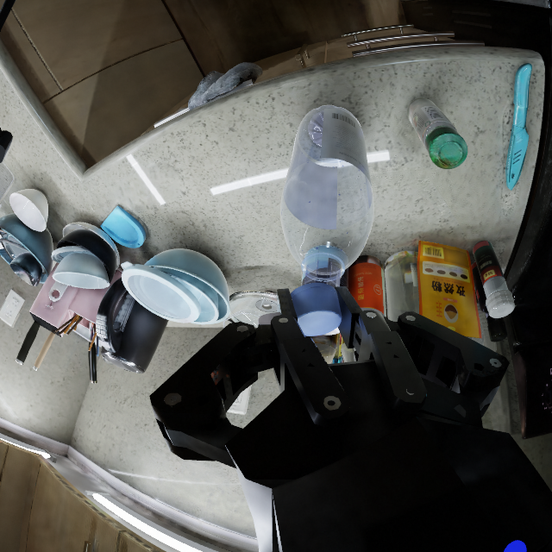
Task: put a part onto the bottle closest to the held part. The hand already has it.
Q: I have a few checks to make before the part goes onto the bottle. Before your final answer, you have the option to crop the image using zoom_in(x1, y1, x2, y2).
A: zoom_in(260, 240, 360, 340)
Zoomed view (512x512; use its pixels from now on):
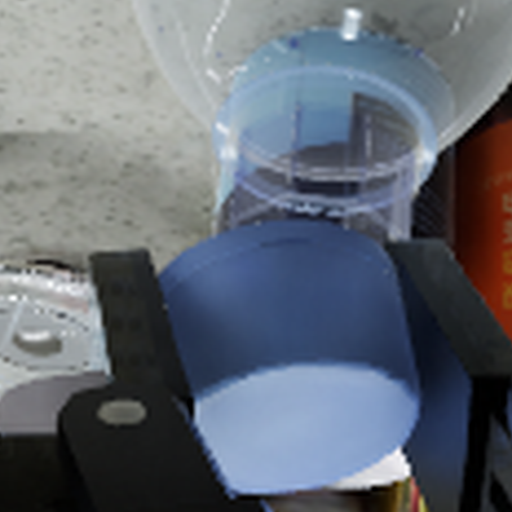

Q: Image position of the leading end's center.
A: [271, 298]

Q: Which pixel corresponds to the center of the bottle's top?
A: [315, 249]

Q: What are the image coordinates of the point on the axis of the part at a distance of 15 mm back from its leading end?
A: [288, 406]

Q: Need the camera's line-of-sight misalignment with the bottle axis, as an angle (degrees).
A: 55 degrees

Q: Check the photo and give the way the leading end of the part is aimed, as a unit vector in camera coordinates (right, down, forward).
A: [-0.05, -0.76, 0.65]

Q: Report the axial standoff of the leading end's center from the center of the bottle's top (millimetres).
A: 13.7 mm

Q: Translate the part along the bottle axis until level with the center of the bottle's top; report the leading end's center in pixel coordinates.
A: [281, 205]

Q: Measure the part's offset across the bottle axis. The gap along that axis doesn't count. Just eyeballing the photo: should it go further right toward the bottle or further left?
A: It should go further right.

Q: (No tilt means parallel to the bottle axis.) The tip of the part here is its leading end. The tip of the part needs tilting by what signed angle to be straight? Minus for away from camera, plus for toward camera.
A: +3°

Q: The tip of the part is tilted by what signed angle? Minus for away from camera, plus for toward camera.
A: -3°

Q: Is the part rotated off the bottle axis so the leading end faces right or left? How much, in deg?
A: Left, 13 degrees

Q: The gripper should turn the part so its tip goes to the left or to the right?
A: So the tip goes to the right.

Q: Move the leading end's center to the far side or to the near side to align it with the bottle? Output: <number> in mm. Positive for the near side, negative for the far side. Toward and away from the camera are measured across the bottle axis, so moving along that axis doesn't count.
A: -8.8

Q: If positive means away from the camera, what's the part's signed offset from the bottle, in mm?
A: -8.8 mm
